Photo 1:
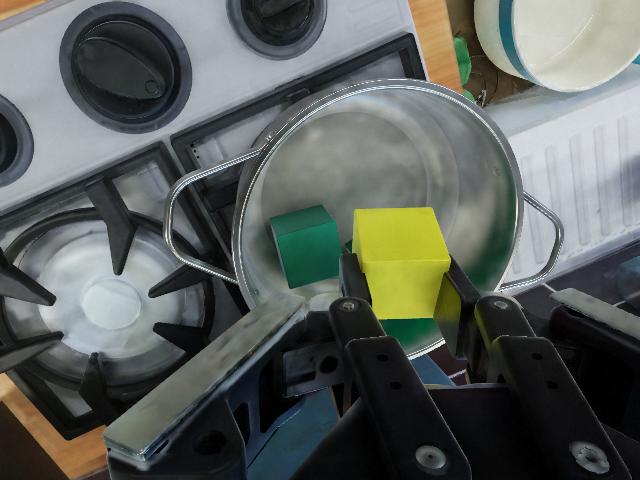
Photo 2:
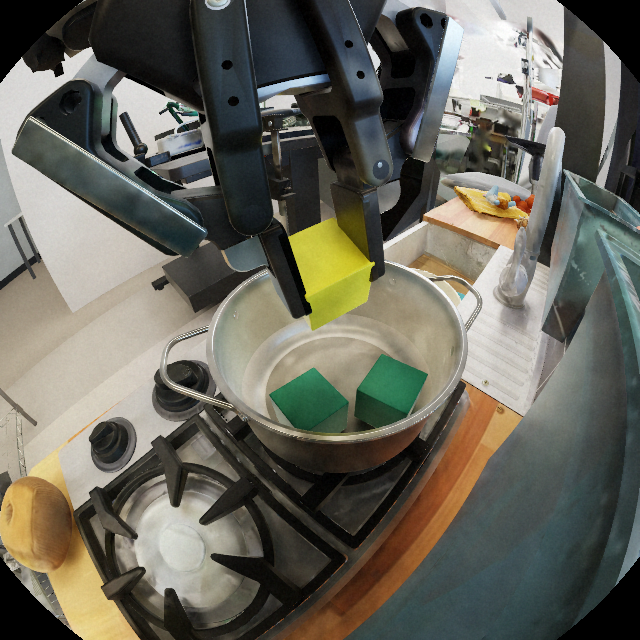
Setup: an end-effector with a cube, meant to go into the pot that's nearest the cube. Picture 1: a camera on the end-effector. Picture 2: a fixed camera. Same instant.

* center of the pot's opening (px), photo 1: (386, 238)
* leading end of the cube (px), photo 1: (389, 237)
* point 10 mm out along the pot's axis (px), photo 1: (394, 247)
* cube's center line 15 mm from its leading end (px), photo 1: (395, 263)
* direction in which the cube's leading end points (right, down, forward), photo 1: [-0.03, -0.65, 0.76]
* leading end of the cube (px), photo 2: (324, 292)
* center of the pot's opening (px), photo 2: (336, 316)
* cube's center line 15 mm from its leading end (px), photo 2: (323, 273)
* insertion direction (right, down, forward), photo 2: [0.04, 0.73, 0.68]
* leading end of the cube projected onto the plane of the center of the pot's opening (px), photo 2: (325, 312)
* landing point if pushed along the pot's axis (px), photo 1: (379, 226)

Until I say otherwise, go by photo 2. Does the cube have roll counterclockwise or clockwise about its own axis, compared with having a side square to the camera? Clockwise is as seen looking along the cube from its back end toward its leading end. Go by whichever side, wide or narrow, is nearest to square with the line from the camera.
counterclockwise

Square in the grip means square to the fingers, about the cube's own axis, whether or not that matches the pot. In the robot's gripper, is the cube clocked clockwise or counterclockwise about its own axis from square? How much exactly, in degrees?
0.9° counterclockwise

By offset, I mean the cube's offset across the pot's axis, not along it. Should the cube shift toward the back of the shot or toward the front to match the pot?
Toward the front

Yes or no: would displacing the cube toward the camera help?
Yes

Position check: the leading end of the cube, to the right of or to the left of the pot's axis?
left

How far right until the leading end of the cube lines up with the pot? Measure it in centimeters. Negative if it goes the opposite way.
0.6

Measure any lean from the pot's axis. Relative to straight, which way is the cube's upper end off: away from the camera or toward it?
Its upper end is off toward the camera.

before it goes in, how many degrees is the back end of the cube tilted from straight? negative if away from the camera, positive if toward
+21.4°

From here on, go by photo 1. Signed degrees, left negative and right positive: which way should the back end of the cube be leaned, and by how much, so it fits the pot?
+10.0°

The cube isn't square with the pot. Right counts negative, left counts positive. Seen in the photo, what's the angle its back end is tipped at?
10.0°
